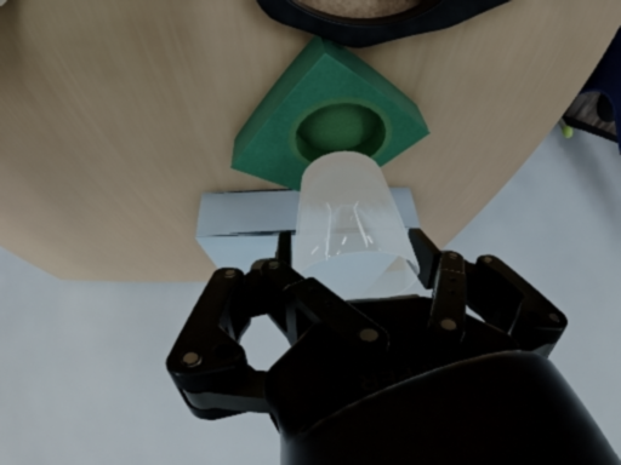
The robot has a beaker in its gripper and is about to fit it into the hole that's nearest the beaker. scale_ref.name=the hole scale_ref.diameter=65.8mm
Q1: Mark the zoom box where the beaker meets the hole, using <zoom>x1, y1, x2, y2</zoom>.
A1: <zoom>150, 20, 470, 340</zoom>
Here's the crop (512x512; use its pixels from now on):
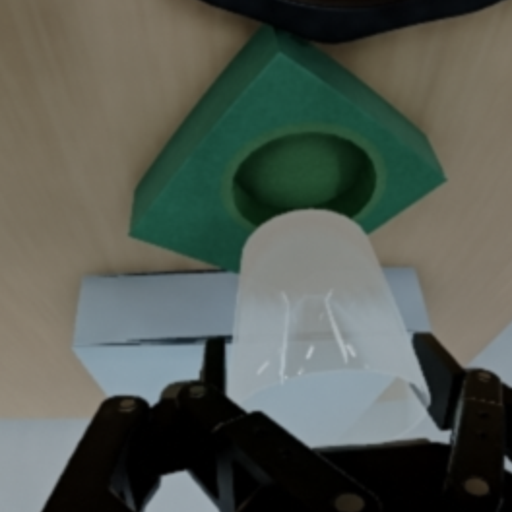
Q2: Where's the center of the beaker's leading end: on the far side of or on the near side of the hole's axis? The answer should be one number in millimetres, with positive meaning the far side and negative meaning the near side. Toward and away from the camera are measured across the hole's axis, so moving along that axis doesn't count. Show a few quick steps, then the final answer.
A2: Leading end at (306, 260), hole at (304, 189)
Gap along the axis ≈ 24.5 mm
Pushed straight in, it lands at (300, 220)
Its miss has a component of 29.9 px to the far side
Scale that way ≈ 1.42 px/mm
Offset = 29.9 / 1.42 = 21.1 mm
Answer: 21.1
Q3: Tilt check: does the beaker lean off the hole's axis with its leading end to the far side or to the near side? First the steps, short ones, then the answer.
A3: If it were straight, the beaker would be seen about 55° from end-on
It's seen about 45° from end-on
Its back end leans 55 - 45 = 10° to the near side, so its leading end points to the far side
Answer: far side
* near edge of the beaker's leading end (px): (297, 209)
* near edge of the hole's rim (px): (295, 133)
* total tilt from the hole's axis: 10°
